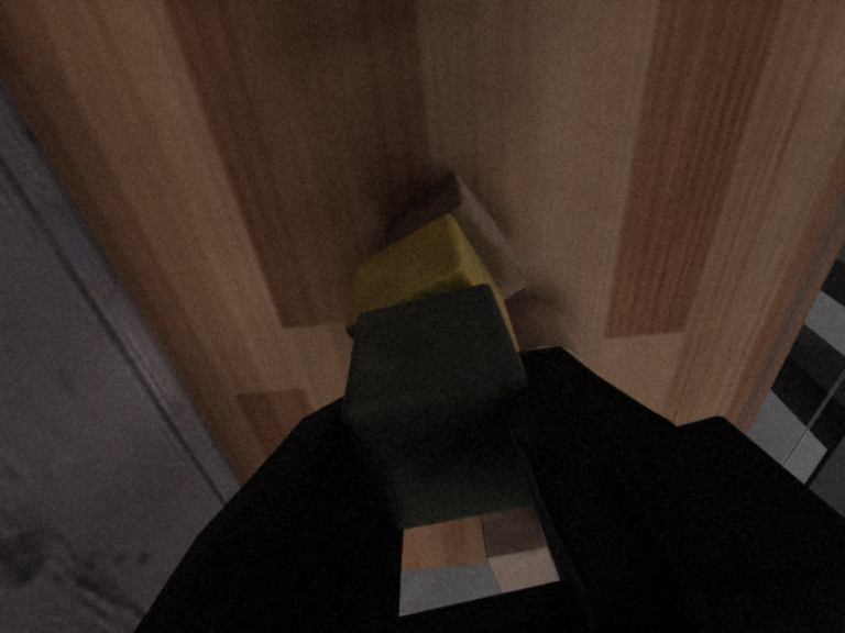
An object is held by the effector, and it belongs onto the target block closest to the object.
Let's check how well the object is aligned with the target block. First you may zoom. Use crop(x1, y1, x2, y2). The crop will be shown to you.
crop(280, 180, 600, 500)
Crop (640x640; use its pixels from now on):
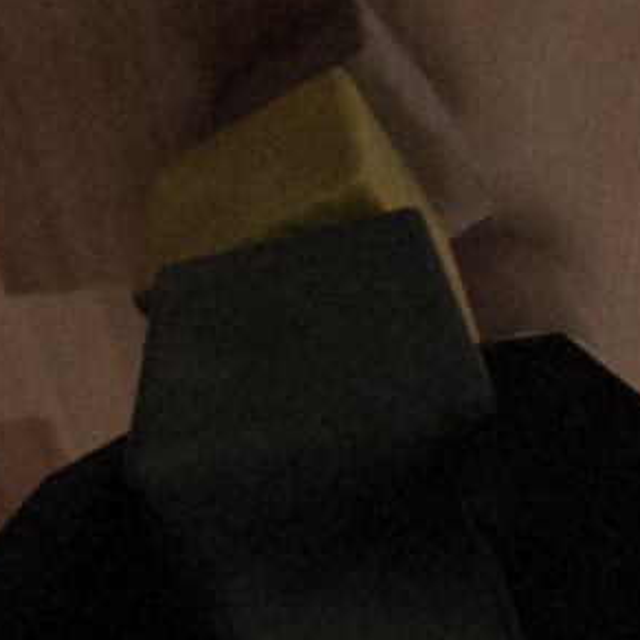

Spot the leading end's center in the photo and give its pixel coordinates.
(315, 351)

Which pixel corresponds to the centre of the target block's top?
(313, 334)

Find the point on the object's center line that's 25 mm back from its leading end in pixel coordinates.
(336, 536)

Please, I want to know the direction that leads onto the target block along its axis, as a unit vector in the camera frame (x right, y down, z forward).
[-0.03, -0.57, 0.82]

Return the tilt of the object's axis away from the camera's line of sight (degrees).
35°

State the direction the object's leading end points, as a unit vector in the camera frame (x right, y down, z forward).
[-0.04, -0.50, 0.86]

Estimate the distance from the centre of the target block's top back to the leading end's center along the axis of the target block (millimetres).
2.6 mm

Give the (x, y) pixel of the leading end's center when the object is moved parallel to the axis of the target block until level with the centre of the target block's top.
(314, 334)

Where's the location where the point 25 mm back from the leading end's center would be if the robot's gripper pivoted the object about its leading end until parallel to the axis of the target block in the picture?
(333, 554)

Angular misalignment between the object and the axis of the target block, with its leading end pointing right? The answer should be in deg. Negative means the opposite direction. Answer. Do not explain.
-1

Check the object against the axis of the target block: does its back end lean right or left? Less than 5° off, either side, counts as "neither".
neither

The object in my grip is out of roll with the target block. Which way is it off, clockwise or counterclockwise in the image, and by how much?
Clockwise, by 19°.

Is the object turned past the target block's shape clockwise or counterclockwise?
clockwise

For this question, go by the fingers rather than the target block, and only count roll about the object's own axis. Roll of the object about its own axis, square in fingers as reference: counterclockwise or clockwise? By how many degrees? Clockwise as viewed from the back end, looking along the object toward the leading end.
clockwise, 6°

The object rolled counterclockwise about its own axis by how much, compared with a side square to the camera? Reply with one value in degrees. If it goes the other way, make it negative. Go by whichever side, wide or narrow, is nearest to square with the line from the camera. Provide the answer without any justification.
7

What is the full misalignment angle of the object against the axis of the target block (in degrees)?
5°
